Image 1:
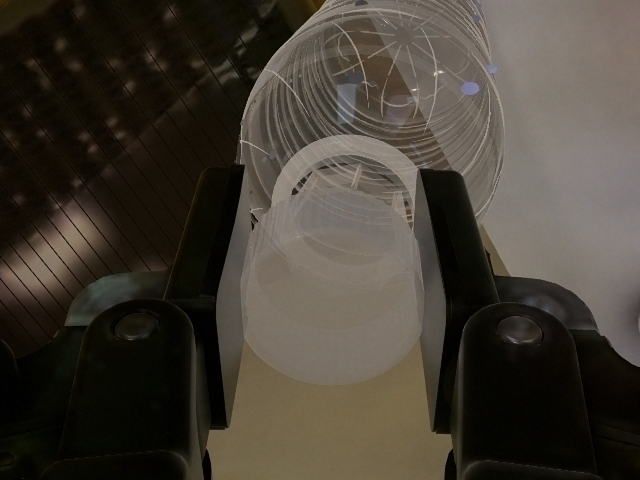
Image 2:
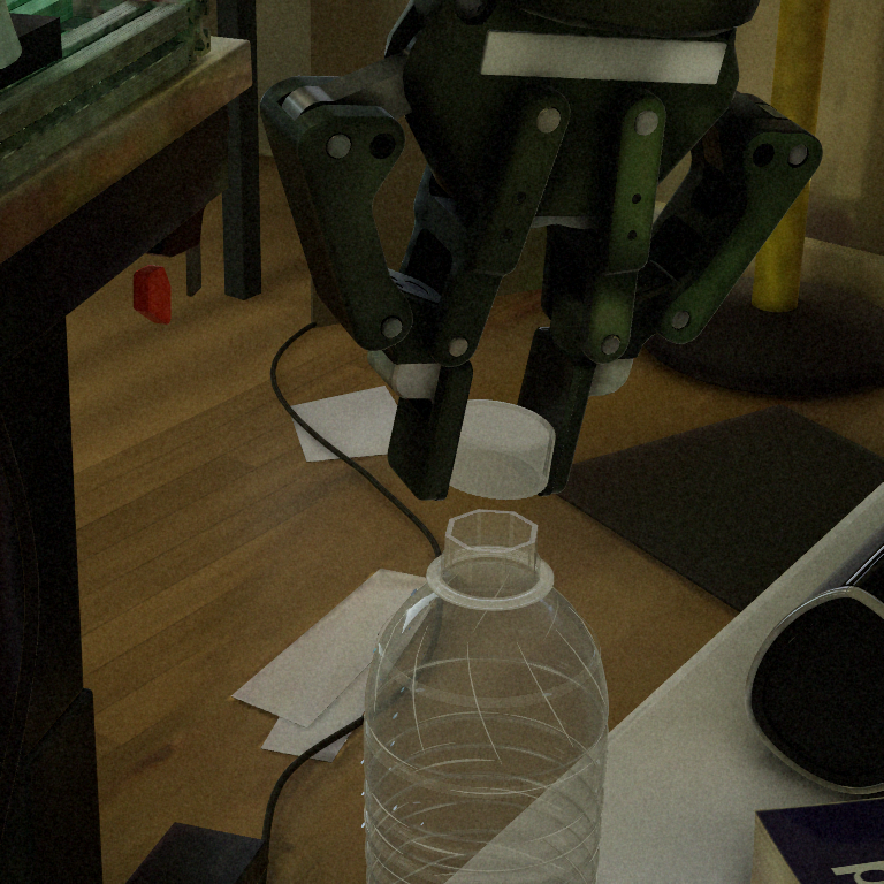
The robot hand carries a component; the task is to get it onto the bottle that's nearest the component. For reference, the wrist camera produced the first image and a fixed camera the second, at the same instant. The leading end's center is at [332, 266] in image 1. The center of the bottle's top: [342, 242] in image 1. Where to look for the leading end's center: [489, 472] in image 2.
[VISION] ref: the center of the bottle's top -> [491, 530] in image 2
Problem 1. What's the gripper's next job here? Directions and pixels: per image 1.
Swing the component's tail end 8 degrees left, pivoting on its leading end. Shift the component 2.8 mm away from the camera. Then push it straight on.

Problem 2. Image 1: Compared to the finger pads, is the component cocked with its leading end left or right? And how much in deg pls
right, 1 degree
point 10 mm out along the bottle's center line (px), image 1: [334, 267]
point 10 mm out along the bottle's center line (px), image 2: [492, 494]
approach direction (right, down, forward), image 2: [-0.02, 0.90, 0.43]
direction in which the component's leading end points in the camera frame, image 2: [-0.15, 0.89, 0.42]
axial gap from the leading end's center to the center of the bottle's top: 14.7 mm
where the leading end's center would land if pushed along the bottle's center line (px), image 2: [487, 525]
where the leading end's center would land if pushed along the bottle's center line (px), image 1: [344, 228]
